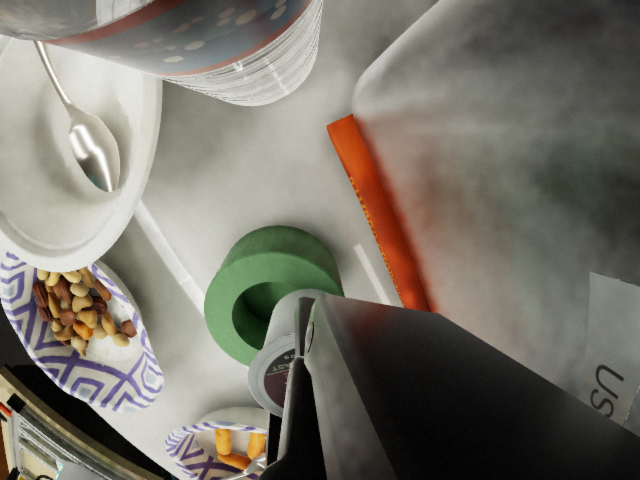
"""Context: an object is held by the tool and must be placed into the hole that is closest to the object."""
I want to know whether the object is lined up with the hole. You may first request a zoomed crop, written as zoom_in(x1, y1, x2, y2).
zoom_in(180, 180, 450, 450)
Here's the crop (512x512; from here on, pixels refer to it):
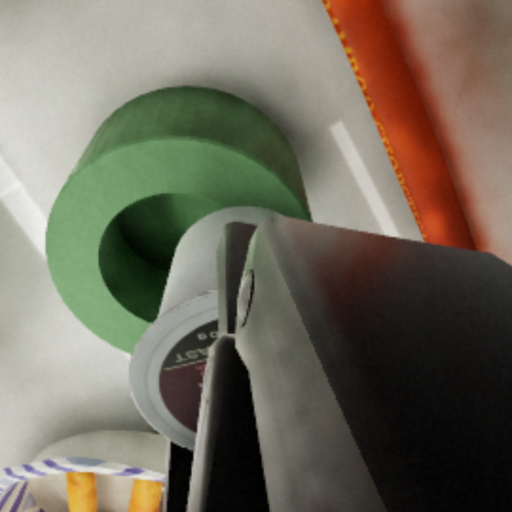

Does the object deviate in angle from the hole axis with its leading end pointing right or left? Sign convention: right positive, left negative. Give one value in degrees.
-2.2

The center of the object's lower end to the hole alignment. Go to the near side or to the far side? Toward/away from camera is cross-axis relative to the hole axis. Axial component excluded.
Far side

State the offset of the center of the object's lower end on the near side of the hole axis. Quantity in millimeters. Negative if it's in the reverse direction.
2.3

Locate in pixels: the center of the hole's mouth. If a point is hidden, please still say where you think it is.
(179, 266)

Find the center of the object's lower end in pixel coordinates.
(243, 264)

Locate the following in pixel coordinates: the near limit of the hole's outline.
(181, 192)

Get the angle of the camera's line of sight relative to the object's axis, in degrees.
34.1

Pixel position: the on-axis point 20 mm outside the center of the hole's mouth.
(173, 313)

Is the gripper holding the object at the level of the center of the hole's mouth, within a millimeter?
Yes

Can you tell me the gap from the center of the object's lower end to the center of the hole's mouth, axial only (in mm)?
0.8

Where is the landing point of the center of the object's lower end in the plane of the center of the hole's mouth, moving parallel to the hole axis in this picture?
(242, 263)
